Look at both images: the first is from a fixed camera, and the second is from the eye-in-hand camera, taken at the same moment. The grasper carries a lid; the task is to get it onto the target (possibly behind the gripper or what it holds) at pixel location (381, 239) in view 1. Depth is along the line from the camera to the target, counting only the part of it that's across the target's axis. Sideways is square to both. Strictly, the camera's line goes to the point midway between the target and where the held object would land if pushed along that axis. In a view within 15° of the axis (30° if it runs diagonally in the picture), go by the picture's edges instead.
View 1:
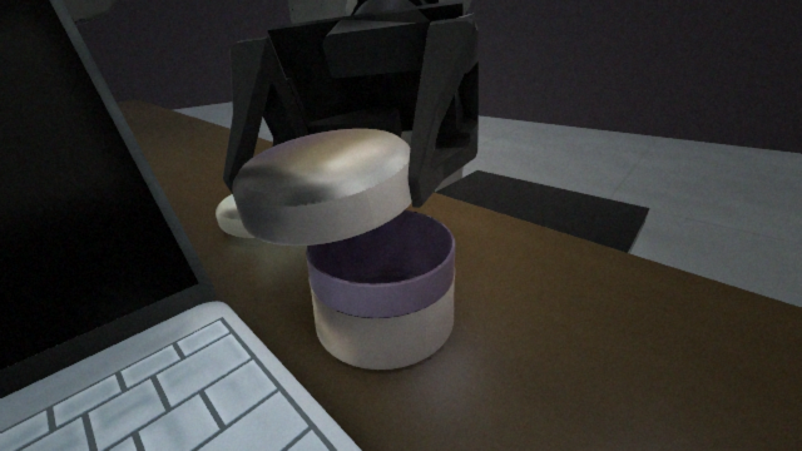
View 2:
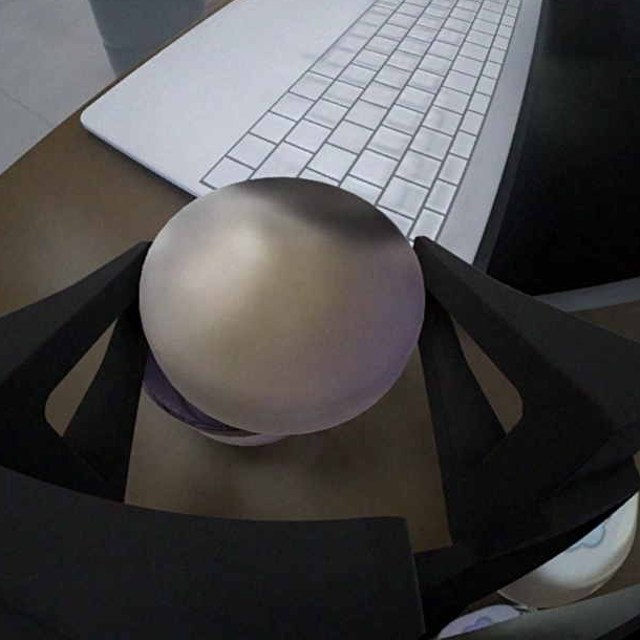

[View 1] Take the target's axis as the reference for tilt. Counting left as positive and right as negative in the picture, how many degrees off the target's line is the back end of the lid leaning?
7°

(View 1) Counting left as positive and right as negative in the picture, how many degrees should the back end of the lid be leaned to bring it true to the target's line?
-7°

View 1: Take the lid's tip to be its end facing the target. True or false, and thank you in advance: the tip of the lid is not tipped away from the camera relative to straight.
False

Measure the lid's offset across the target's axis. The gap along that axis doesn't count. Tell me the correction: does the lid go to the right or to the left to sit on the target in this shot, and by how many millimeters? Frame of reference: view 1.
To the right, 18.2 millimeters

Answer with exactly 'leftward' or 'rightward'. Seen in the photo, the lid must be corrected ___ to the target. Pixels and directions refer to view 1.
rightward

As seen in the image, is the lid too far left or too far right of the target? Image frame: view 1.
Too far left

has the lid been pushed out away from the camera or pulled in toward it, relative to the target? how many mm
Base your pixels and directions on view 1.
pushed out away from the camera, 5.8 mm

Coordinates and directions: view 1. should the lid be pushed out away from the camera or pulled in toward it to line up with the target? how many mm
pulled in toward the camera, 5.8 mm
